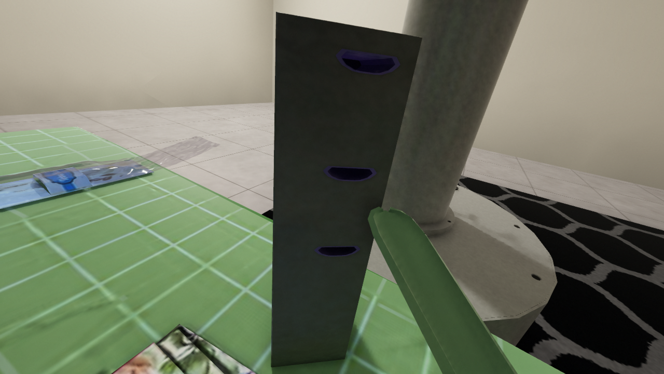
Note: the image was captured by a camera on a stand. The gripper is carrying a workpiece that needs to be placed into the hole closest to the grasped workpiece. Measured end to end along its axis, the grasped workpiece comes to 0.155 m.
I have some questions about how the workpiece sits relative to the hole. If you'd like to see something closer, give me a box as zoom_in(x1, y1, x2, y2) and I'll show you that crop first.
zoom_in(260, 64, 570, 374)
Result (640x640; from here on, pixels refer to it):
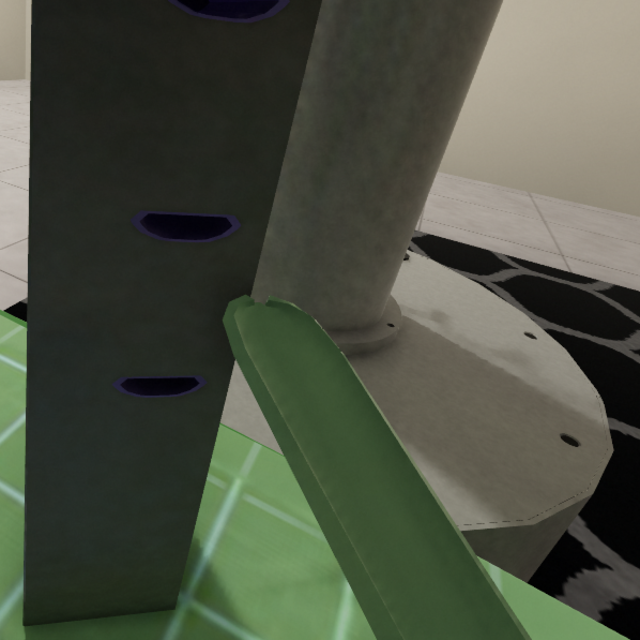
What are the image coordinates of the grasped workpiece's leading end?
[256, 301]
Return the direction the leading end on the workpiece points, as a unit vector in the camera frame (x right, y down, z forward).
[-0.15, -0.50, 0.85]
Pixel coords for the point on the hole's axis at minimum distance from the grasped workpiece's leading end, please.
[211, 271]
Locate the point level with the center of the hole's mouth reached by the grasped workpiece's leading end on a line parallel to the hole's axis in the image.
[224, 254]
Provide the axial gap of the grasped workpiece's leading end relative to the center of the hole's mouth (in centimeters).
1.58 cm
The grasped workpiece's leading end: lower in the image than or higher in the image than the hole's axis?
Lower
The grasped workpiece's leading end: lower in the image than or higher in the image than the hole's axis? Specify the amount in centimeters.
Lower, 0.56 cm
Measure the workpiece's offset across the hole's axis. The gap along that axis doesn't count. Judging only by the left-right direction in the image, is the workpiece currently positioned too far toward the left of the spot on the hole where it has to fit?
No
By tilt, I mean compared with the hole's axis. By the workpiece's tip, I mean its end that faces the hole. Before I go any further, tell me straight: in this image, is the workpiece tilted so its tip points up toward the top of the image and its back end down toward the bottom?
Yes
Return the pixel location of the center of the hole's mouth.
[186, 227]
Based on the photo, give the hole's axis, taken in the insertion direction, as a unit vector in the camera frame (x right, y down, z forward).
[-0.16, -0.45, 0.88]
